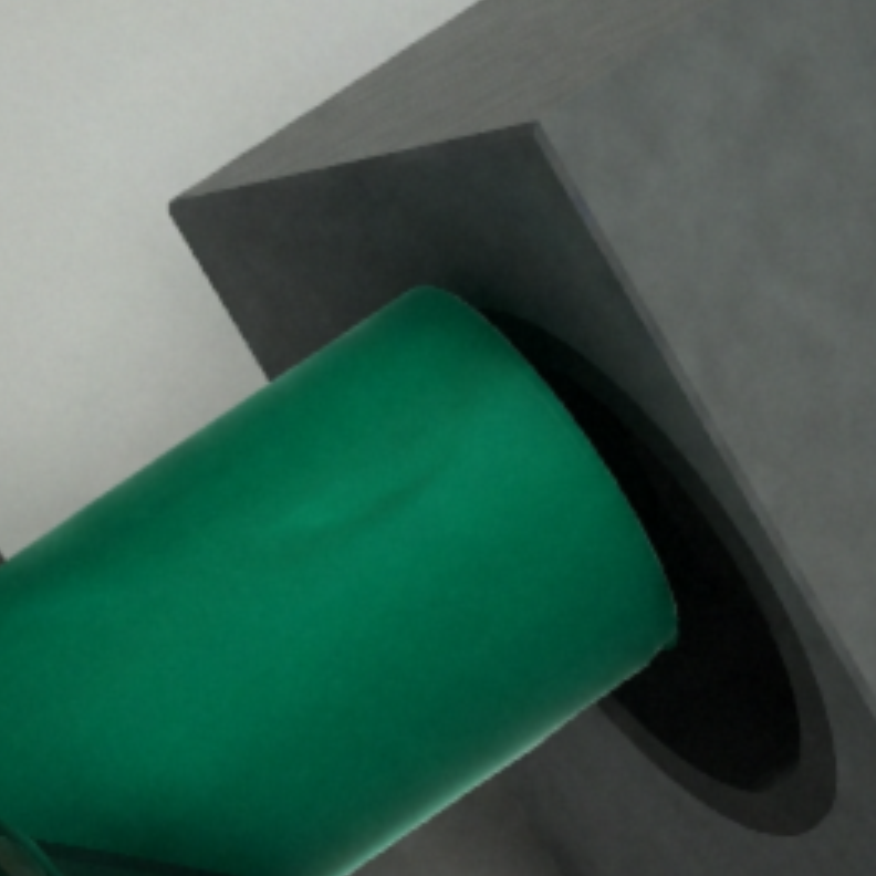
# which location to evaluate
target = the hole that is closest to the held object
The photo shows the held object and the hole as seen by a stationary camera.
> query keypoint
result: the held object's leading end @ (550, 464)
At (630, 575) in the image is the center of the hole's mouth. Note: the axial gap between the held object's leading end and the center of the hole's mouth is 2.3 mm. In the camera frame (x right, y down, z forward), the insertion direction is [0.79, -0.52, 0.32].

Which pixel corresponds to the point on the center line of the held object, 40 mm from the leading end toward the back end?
(74, 791)

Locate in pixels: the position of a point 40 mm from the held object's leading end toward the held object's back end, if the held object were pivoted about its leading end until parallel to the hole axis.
(86, 780)

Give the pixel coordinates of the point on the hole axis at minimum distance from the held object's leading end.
(604, 593)

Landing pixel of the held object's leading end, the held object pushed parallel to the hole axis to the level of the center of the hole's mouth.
(577, 447)

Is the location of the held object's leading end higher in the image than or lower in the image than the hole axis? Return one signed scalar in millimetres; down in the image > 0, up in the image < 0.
-9

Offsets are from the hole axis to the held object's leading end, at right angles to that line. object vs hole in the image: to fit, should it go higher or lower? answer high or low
low

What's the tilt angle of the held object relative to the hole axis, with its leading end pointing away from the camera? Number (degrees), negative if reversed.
-7.7

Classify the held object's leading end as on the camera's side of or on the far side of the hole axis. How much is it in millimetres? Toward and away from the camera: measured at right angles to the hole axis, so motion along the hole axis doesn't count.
Camera's side, 6 mm

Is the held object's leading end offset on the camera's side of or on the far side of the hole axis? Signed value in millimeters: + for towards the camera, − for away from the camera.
6

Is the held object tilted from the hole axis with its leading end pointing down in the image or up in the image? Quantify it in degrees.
Up, 0.2 degrees
